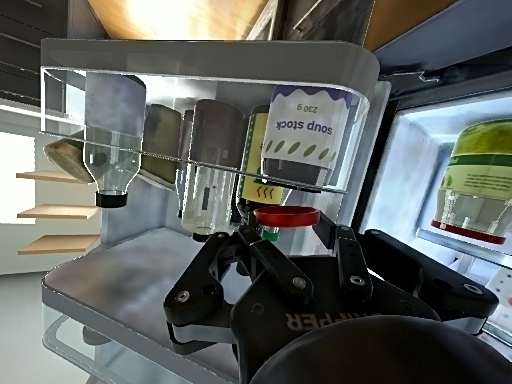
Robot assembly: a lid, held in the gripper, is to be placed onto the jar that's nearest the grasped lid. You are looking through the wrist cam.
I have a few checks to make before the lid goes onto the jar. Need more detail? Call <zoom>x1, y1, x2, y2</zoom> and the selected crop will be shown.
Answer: <zoom>240, 160, 350, 270</zoom>
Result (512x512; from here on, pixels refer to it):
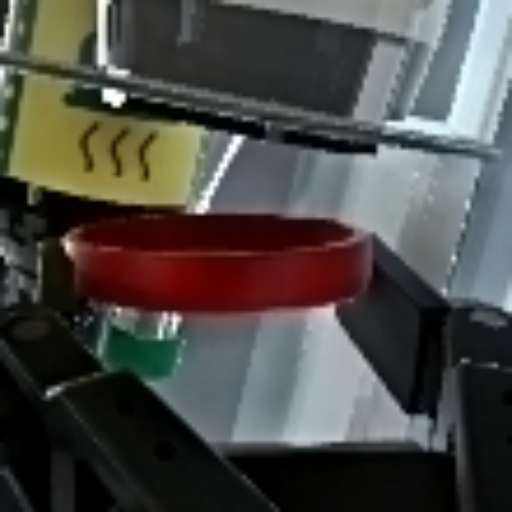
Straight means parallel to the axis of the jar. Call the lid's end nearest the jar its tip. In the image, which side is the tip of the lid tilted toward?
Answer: Left
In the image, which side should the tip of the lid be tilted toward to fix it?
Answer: Right
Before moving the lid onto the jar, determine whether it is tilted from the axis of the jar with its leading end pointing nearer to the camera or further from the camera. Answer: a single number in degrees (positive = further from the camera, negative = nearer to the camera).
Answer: 4
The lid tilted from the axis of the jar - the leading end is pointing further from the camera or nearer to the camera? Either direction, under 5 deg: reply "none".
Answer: none
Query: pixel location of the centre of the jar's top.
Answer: [235, 124]
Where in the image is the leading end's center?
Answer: [211, 230]
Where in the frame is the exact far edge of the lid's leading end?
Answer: [217, 213]
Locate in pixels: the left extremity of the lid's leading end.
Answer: [67, 230]
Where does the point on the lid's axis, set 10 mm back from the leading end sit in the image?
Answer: [212, 276]
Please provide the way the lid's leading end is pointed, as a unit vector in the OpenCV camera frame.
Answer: [-0.03, -1.00, -0.02]
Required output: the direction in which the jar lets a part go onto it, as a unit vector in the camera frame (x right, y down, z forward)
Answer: [0.20, -0.97, -0.14]
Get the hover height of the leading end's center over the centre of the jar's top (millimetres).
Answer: 23.5 mm
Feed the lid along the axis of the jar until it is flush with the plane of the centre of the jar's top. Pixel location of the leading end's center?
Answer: [235, 125]
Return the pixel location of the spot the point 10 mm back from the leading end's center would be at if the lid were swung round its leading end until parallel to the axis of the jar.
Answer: [200, 273]
